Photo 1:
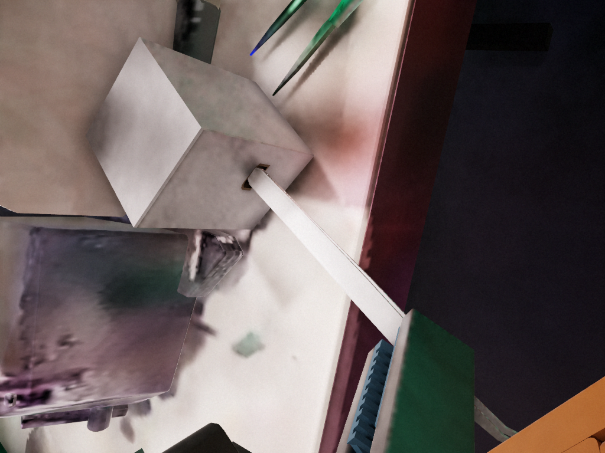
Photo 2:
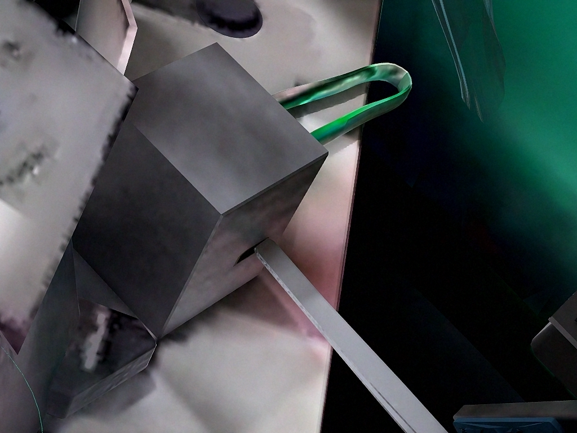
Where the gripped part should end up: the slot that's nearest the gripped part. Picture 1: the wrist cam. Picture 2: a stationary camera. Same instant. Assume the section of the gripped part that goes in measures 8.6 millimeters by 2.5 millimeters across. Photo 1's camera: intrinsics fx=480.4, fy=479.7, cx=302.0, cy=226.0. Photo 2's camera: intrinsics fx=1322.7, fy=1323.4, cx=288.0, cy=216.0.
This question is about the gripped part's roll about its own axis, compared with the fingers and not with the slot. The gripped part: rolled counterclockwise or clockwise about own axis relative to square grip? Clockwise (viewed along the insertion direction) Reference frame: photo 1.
Clockwise
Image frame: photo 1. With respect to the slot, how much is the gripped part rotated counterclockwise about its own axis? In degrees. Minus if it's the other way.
-1
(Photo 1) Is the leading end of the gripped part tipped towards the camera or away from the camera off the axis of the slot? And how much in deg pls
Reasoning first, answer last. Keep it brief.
If it were straight, the gripped part would be seen about 57° from end-on
It's seen about 63° from end-on
Its back end leans 63 - 57 = 6° away from the camera, so its leading end points towards the camera
Final answer: 6° towards
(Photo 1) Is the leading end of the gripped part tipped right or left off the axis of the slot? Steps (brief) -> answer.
Leading end at (252, 173)
50 mm back along its center line: (340, 265)
If it were straight, that would be at (324, 274)
The difference has a component of 18.9 px right
At about 2.88 px/mm, that's 18.9 / 2.88 = 6.6 mm
Its back end leans asin(6.6 / 50) = 8° that way, so its leading end points left
Final answer: Left
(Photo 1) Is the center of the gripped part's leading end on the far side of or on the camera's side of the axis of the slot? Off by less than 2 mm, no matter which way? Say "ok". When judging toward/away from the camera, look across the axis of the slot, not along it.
Camera's side
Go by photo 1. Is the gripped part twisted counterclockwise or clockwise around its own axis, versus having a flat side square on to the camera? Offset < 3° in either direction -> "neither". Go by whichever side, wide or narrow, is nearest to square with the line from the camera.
Counterclockwise
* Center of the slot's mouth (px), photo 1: (254, 177)
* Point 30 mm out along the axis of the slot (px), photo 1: (294, 234)
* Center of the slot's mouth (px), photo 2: (251, 250)
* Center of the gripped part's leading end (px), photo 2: (261, 243)
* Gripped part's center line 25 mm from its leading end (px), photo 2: (315, 303)
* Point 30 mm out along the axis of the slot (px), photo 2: (318, 319)
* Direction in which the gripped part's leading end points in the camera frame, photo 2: [-0.67, -0.74, 0.10]
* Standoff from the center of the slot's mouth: 0.5 mm
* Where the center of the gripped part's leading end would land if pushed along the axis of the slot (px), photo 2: (259, 241)
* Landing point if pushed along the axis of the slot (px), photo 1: (251, 172)
